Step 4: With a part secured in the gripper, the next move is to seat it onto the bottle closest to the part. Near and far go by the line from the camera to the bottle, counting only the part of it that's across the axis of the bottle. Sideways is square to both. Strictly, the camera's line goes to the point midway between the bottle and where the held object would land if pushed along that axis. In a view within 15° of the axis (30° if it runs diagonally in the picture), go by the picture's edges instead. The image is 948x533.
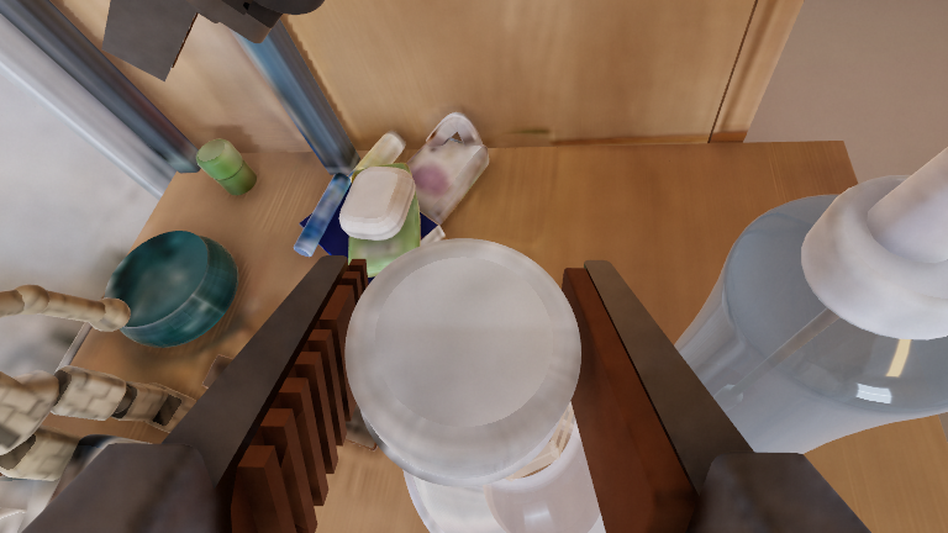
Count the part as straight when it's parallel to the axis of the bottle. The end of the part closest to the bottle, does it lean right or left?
It leans left.
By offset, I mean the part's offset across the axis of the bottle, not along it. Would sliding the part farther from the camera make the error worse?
Yes
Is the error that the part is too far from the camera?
Yes
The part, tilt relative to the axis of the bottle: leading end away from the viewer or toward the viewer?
Away
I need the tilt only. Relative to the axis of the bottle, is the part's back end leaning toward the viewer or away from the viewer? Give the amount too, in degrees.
Toward, 7°
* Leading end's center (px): [462, 374]
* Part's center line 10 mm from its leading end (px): [463, 352]
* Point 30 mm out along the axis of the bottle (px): [466, 324]
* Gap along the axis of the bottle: 11.1 mm
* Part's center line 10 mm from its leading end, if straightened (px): [447, 351]
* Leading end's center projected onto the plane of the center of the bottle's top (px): [475, 393]
